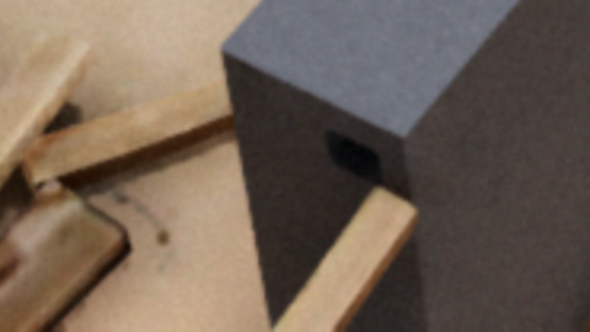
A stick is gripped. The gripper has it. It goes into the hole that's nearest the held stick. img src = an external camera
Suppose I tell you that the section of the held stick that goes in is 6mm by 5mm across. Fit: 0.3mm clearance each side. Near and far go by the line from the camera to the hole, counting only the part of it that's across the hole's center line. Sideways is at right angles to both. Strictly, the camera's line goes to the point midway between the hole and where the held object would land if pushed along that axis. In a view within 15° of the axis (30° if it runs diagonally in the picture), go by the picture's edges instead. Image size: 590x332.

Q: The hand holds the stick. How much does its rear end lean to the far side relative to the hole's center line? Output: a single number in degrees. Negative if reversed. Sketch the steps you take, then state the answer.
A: Leading end at (397, 205)
10 mm back along its center line: (341, 285)
If it were straight, that would be at (339, 274)
The difference has a component of 8.9 px to the far side
At about 4.67 px/mm, that's 8.9 / 4.67 = 1.9 mm
Its rear end leans asin(1.9 / 10) = 11° that way, so its leading end points to the near side
Final answer: 11

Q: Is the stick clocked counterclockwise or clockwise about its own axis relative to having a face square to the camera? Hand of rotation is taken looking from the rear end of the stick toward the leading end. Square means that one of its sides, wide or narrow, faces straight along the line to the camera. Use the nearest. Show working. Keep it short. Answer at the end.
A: Across its leading end, its midline runs from (376, 193) to (417, 217)
Square to the camera, that would run from (376, 190) to (417, 219)
So it's rolled about 17° counterclockwise
Final answer: counterclockwise

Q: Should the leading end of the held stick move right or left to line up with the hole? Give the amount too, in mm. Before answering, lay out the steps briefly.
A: Leading end at (397, 205), hole at (354, 157)
Gap along the axis ≈ 2.3 mm
Pushed straight in, it lands at (410, 189)
Its miss has a component of 63.4 px right
Scale that way ≈ 10.08 px/mm
Offset = 63.4 / 10.08 = 6.3 mm
Final answer: 6.3 mm left

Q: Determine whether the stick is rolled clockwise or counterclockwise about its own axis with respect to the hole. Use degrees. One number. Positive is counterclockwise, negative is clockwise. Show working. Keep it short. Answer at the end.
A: Across its leading end, its midline runs from (376, 193) to (417, 217)
Matched to the hole, that would run from (377, 194) to (417, 215)
So it's rolled about 8° clockwise
Final answer: -8

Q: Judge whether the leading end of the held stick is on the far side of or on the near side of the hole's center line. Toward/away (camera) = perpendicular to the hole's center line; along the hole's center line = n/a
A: near side

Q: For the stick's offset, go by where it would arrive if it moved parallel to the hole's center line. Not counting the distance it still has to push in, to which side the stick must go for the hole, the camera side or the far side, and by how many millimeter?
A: To the far side, 2.5 mm.

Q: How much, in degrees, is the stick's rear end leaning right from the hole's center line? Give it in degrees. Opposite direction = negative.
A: 5

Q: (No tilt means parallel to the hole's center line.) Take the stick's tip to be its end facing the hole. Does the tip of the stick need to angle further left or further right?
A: Further right

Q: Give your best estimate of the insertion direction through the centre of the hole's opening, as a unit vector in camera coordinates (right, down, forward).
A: [0.58, -0.62, 0.53]

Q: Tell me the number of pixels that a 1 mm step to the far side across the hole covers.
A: 4.8

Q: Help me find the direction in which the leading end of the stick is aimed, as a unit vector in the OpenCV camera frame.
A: [0.56, -0.74, 0.37]
